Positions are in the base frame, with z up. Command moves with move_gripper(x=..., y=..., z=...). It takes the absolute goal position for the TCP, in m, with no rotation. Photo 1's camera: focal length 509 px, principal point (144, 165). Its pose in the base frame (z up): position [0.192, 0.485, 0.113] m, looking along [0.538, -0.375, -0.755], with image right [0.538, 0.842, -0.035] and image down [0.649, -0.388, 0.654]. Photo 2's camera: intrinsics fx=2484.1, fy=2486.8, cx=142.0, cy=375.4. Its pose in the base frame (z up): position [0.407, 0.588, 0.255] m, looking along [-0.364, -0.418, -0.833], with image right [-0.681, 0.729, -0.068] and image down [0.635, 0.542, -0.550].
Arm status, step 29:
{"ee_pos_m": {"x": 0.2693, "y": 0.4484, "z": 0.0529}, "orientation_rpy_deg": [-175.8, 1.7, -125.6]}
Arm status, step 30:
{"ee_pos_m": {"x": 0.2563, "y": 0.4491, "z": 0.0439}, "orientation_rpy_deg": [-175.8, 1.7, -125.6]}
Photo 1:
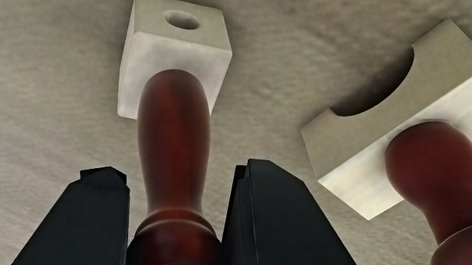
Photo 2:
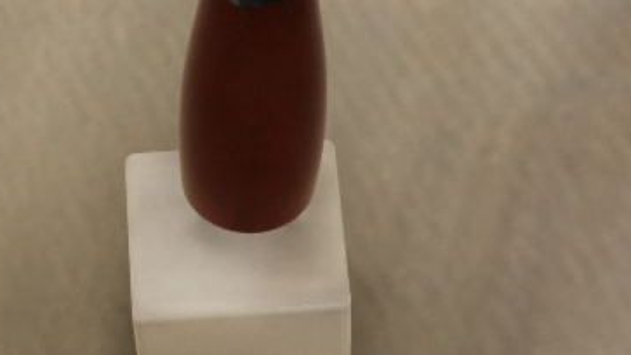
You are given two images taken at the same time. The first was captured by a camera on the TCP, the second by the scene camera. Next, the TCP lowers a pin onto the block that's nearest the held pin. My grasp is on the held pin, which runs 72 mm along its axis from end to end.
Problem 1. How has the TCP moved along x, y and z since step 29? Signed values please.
{"x": -0.0130, "y": 0.0007, "z": -0.0090}

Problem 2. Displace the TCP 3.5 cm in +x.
move_gripper(x=0.2913, y=0.4491, z=0.0439)

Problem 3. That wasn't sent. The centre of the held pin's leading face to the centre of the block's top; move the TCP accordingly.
move_gripper(x=0.2580, y=0.4478, z=0.0356)
